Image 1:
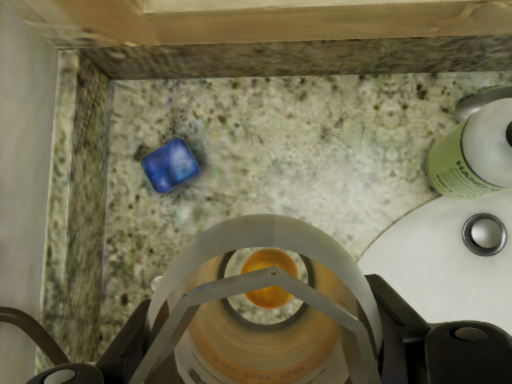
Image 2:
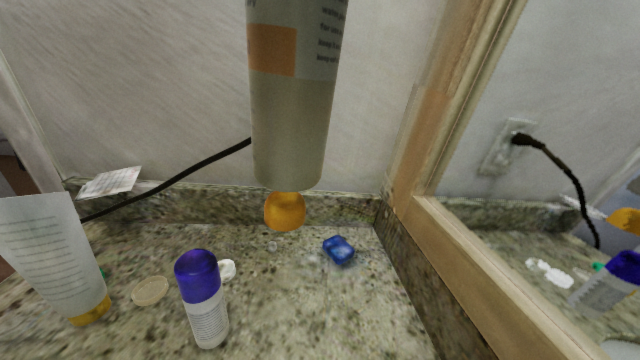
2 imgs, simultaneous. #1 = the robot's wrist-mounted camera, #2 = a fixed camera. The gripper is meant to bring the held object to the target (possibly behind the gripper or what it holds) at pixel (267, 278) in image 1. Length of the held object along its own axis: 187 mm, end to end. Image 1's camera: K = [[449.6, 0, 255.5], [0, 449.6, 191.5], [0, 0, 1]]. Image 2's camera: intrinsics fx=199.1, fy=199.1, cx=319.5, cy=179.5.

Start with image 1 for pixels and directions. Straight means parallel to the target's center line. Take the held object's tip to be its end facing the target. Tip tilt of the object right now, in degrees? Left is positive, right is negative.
+3°
